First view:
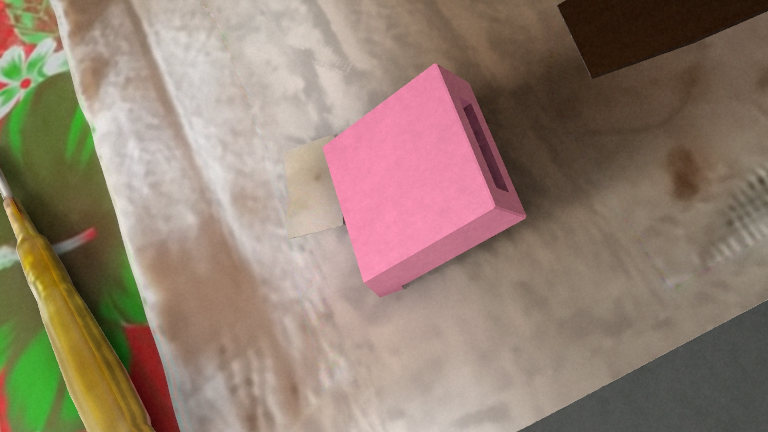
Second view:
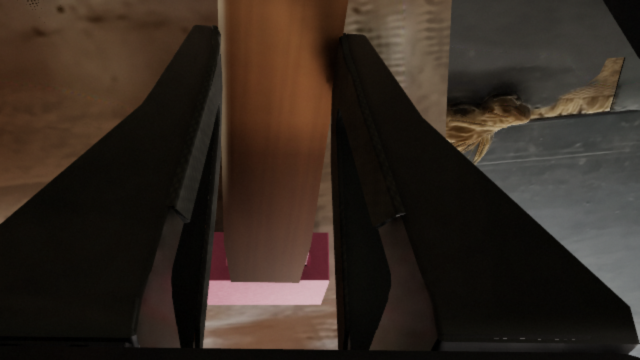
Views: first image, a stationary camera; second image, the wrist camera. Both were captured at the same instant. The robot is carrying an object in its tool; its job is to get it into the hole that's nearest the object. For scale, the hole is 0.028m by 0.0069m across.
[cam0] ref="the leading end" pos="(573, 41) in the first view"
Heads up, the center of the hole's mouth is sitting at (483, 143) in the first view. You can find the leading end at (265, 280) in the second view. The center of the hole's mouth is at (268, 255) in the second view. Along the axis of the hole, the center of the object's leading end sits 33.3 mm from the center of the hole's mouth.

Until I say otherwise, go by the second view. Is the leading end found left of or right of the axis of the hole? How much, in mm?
left, 0.5 mm
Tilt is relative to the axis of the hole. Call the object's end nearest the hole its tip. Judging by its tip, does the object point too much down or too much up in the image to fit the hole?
down
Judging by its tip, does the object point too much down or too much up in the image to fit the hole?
down
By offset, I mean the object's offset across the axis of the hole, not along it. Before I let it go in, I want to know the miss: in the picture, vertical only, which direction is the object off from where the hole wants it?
Down
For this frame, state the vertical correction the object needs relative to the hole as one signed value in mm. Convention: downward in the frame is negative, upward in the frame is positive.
+15.5 mm
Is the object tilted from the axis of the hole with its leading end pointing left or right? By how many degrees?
left, 2°
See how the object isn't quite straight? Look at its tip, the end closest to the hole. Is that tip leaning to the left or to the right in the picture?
Left
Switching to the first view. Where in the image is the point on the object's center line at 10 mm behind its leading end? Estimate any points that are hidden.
(620, 20)
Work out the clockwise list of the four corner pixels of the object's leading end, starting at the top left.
(556, 4), (591, 76), (591, 79), (557, 8)
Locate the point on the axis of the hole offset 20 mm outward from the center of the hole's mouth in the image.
(550, 99)
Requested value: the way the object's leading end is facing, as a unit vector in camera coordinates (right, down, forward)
[-0.89, 0.37, 0.25]
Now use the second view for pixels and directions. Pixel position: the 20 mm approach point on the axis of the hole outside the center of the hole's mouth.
(268, 239)
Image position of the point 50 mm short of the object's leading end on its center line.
(272, 169)
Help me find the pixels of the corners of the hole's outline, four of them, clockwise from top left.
(226, 245), (310, 246), (310, 266), (225, 265)
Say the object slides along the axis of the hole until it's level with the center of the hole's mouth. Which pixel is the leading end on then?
(265, 302)
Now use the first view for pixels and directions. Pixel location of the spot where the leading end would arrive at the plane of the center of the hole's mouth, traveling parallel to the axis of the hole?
(449, 125)
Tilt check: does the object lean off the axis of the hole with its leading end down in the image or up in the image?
up
